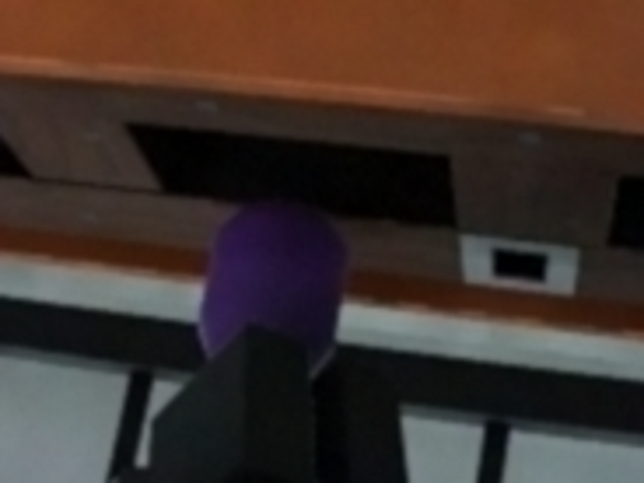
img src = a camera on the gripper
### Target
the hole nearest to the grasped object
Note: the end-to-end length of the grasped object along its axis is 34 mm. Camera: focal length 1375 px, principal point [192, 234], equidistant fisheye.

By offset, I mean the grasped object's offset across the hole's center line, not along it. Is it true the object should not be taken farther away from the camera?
Yes
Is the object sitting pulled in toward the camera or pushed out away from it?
Pushed out away from the camera, 3.1 mm.
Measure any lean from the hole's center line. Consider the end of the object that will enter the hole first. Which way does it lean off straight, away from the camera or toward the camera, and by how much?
Away from the camera, 7°
